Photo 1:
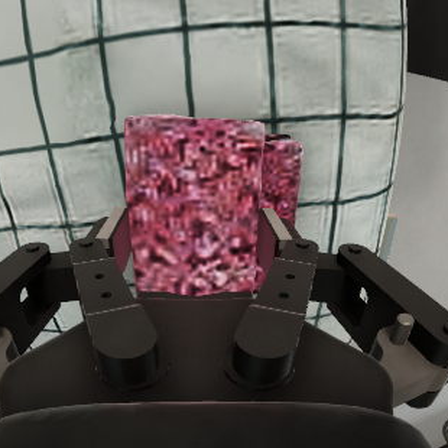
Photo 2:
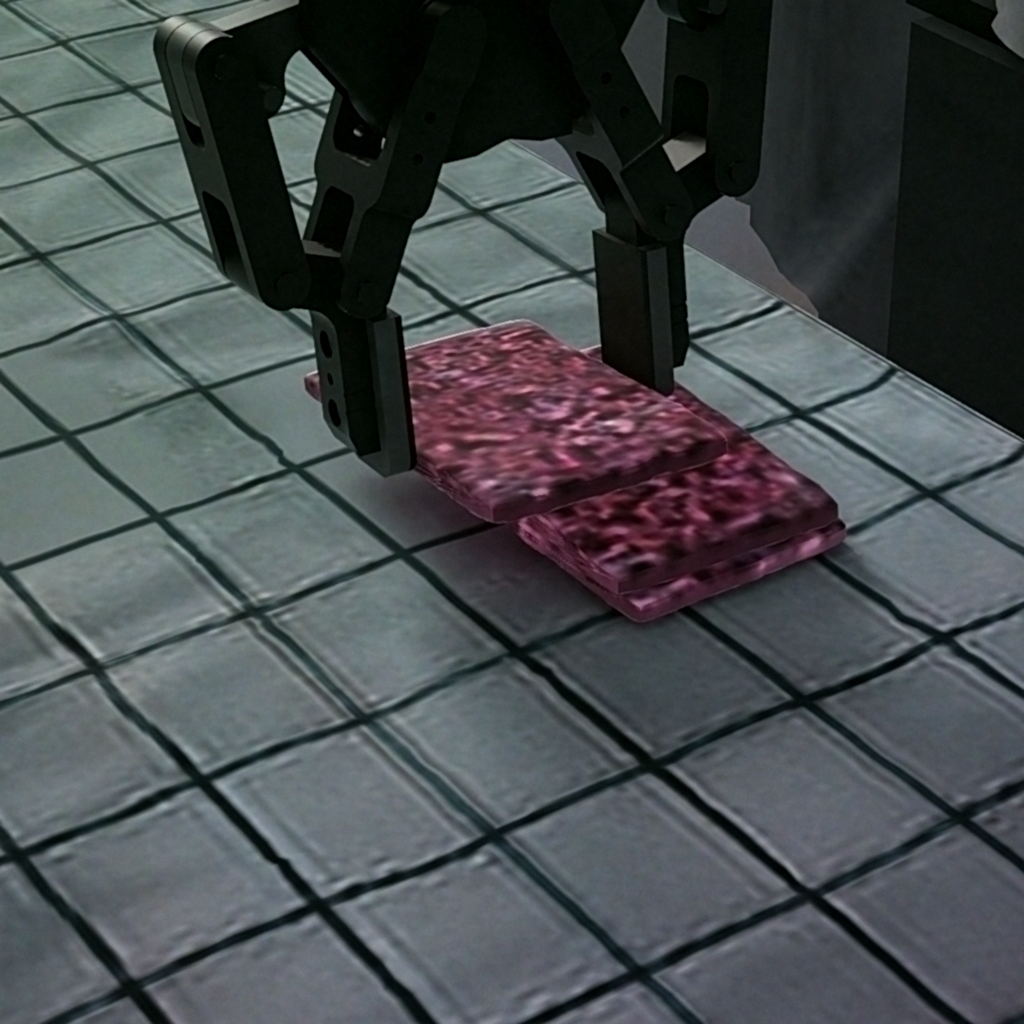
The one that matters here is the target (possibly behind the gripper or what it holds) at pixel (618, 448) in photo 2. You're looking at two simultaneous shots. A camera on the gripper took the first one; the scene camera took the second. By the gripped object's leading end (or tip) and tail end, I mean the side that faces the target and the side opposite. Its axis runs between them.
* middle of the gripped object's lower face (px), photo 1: (193, 221)
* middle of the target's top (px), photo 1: (238, 231)
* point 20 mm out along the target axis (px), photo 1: (243, 254)
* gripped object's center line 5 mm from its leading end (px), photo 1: (193, 225)
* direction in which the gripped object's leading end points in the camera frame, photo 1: [-0.03, -0.25, 0.97]
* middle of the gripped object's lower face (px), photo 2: (509, 423)
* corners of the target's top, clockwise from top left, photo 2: (405, 398), (621, 336), (847, 502), (614, 580)
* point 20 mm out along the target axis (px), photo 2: (619, 371)
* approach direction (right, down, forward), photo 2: [0.01, 0.85, 0.52]
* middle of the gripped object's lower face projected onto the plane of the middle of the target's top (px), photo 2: (509, 452)
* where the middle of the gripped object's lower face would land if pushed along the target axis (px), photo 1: (193, 213)
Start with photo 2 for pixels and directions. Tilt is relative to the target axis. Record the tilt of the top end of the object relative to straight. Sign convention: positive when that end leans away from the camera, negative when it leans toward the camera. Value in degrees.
7°
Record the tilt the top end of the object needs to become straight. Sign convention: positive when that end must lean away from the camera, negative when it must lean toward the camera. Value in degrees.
-7°
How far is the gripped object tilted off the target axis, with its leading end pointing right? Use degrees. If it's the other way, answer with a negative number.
4
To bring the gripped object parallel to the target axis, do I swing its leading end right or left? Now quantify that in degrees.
4 degrees left
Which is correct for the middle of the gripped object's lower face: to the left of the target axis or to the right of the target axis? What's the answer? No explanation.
left
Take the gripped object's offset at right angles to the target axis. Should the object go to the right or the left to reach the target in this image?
The right
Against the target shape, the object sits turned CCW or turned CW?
CW
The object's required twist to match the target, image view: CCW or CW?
CCW
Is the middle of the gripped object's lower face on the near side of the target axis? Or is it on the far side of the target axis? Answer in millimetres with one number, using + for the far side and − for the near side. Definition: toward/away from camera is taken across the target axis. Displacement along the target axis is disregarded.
-1.7
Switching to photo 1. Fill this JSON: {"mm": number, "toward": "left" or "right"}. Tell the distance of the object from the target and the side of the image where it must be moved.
{"mm": 20.8, "toward": "right"}
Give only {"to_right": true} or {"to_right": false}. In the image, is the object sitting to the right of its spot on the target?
{"to_right": false}
